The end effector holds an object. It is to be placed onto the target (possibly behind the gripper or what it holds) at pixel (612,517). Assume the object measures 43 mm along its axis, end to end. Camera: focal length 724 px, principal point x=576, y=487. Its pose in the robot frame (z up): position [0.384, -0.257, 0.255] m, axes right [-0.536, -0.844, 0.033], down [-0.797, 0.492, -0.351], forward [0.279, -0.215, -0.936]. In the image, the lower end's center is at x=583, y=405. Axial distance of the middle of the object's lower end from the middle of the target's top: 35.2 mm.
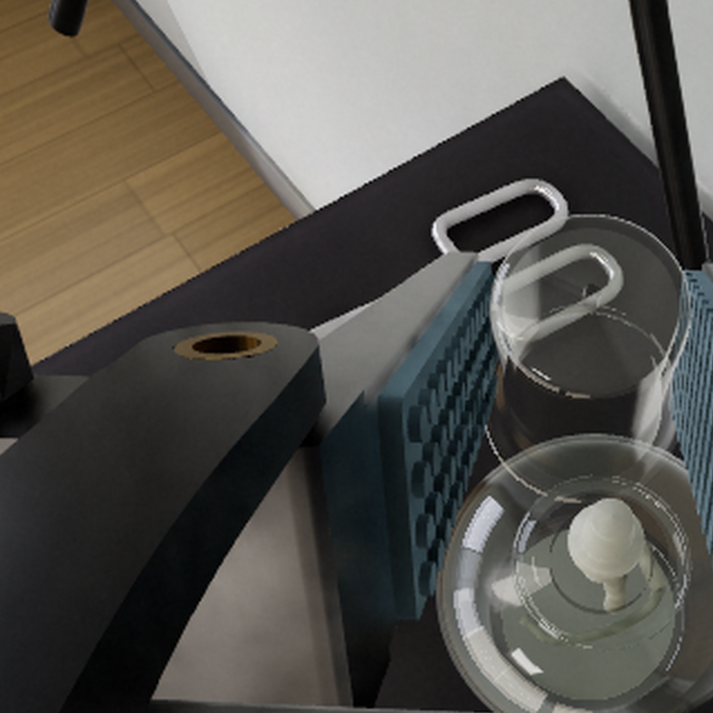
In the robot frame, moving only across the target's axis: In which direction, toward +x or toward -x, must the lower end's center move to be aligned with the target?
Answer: -x

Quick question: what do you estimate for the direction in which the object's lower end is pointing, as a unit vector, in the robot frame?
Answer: [0.13, -0.10, -0.99]

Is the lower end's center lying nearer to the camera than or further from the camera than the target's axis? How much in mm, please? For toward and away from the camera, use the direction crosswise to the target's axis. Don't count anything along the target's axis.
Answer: 7.2 mm further

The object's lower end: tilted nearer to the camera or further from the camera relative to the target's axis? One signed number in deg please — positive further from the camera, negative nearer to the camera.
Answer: 9

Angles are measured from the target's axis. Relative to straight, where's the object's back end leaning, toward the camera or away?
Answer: It's leaning toward the camera.

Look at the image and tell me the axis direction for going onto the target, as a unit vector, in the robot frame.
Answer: [0.00, 0.00, -1.00]

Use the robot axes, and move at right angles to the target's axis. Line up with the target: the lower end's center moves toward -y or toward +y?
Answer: -y

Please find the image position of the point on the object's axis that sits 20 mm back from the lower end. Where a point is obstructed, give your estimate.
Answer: x=586, y=363

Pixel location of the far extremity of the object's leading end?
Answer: x=599, y=313

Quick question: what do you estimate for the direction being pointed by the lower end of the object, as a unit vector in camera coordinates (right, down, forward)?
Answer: [-0.01, 0.19, 0.98]

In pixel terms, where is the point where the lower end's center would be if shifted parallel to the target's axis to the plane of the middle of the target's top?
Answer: x=576, y=479

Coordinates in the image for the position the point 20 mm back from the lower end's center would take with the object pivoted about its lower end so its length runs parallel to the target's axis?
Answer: x=589, y=343

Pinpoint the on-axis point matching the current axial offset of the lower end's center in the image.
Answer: x=628, y=452
